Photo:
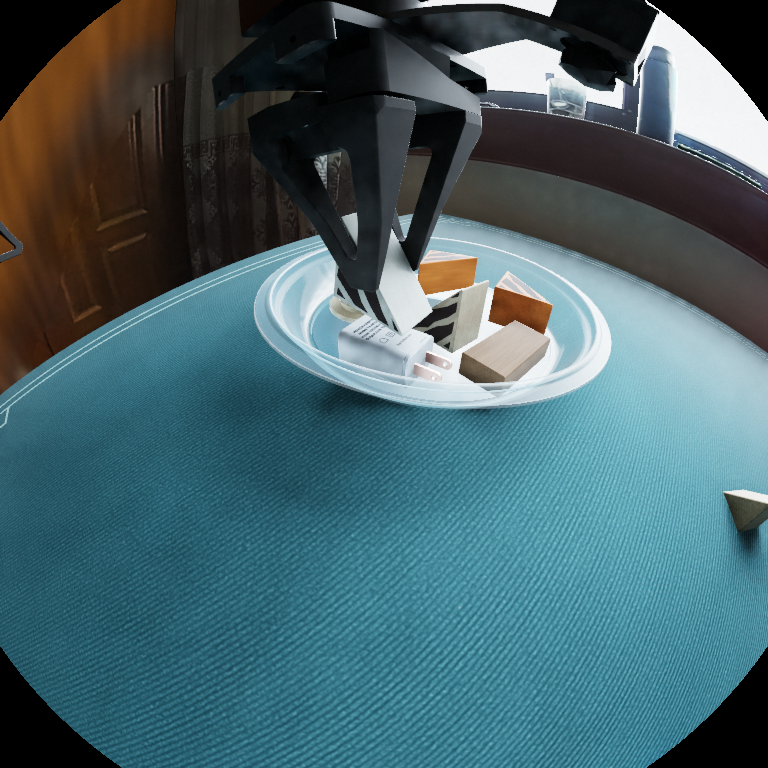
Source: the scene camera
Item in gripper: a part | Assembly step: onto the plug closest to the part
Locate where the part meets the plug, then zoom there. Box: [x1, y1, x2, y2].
[280, 190, 530, 440]
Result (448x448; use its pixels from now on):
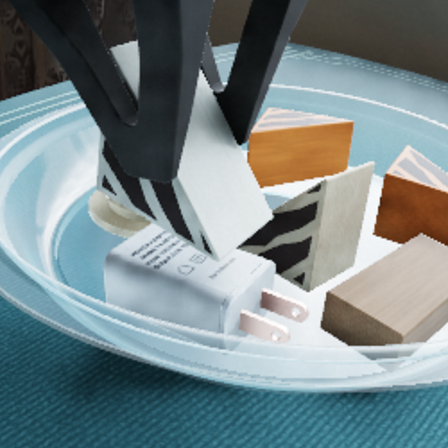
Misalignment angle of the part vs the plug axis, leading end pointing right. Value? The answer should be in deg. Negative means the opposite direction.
-9
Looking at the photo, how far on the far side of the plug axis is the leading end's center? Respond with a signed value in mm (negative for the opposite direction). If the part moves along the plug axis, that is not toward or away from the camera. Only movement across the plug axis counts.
-1
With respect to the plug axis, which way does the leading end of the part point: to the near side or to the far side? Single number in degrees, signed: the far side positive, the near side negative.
+10
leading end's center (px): [184, 203]
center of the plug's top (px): [189, 255]
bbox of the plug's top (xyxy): [103, 218, 276, 301]
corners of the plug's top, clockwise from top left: [103, 253], [155, 218], [276, 258], [232, 301]
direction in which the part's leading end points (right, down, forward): [-0.16, 0.63, 0.76]
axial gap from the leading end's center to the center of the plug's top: 17 mm
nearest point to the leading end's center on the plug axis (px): [190, 202]
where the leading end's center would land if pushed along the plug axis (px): [184, 256]
